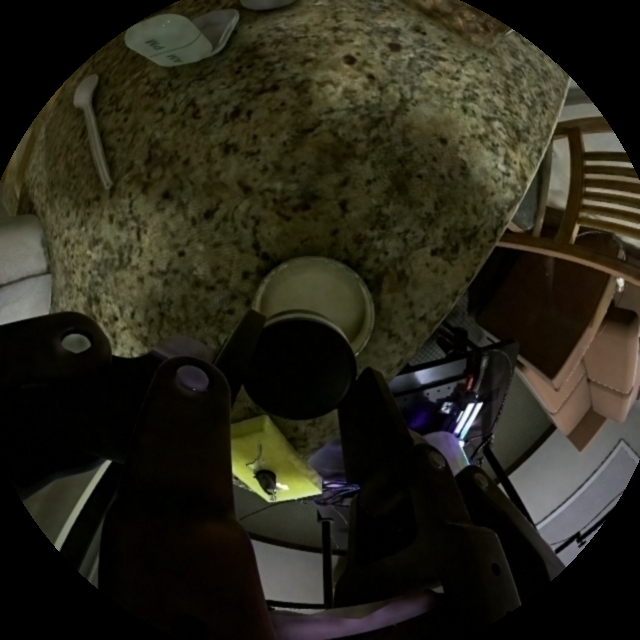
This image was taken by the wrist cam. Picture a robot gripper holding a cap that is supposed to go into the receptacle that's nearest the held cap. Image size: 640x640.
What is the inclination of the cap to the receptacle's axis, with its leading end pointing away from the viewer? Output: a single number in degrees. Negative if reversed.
2
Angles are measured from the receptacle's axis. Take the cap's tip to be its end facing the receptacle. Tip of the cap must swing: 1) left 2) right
2
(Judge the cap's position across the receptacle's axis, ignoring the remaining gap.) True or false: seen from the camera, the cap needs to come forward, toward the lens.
False
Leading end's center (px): (297, 359)
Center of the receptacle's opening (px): (312, 319)
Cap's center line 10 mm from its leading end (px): (298, 372)
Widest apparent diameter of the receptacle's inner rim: 117 px
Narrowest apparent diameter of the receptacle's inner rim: 110 px
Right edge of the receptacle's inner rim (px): (370, 324)
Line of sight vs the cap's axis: 28 degrees
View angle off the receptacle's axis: 20 degrees
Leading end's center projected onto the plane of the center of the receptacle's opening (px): (303, 314)
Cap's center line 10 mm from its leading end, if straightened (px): (296, 373)
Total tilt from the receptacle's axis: 6 degrees
